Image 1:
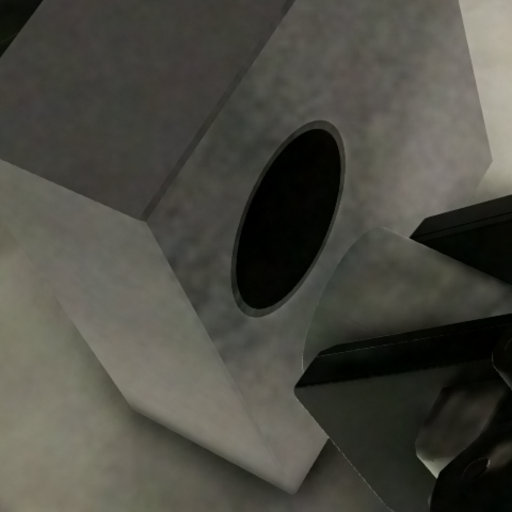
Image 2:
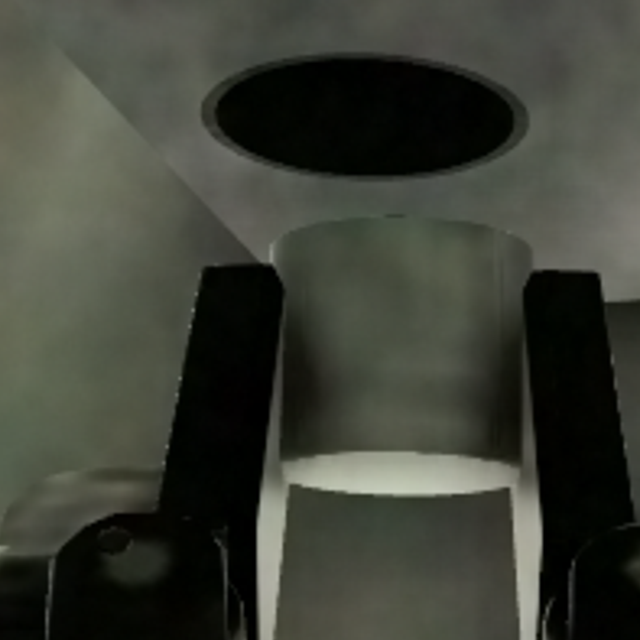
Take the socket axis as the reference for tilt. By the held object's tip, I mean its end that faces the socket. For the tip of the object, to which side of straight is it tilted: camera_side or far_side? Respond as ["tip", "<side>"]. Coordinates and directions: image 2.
["tip", "camera_side"]
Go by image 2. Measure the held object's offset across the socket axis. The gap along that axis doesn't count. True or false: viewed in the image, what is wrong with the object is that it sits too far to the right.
True
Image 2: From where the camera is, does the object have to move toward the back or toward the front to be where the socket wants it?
front
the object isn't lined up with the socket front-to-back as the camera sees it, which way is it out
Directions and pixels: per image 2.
back, away from the camera
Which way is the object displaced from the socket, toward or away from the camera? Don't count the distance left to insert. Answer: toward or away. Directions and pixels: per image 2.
away
